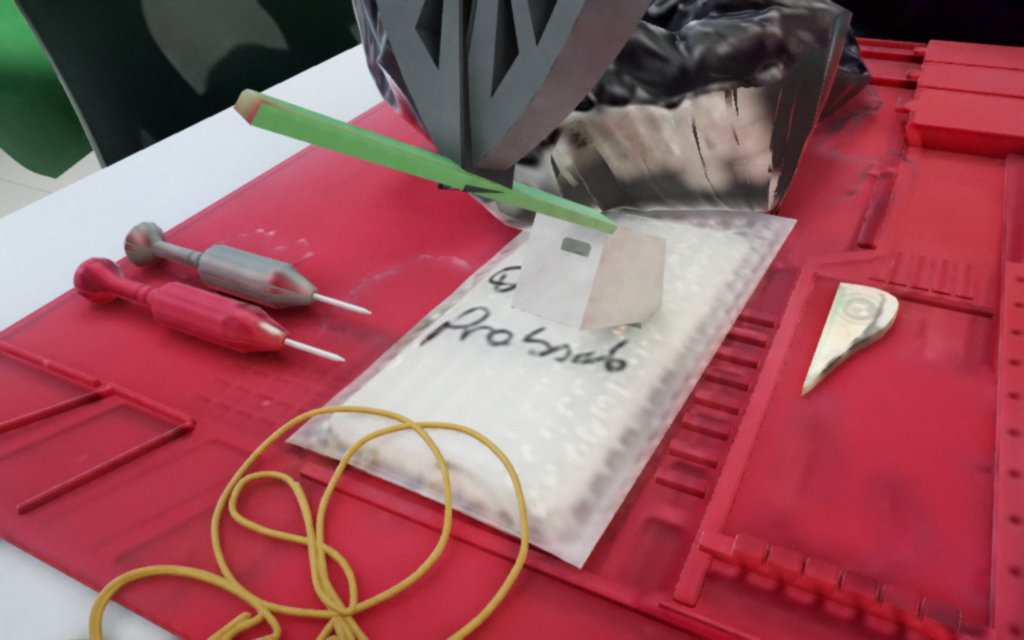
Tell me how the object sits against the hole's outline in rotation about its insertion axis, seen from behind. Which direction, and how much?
Clockwise, 21 degrees
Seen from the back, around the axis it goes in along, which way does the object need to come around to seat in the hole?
Counterclockwise
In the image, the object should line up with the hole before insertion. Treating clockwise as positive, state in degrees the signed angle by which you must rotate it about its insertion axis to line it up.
-21°
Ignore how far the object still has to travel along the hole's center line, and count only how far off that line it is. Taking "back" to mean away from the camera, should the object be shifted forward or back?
back
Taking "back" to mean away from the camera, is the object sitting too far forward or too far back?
too far forward
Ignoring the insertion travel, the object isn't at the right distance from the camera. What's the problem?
It's too close to the camera.
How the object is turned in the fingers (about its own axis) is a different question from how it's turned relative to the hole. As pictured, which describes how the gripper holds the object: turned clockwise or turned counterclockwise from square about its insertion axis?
It's held turned clockwise from square.
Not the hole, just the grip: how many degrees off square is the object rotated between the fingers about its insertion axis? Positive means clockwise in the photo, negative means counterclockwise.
24°
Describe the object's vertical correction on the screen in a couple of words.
Move it down
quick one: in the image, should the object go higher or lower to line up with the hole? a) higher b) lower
b
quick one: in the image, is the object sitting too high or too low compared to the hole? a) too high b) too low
a
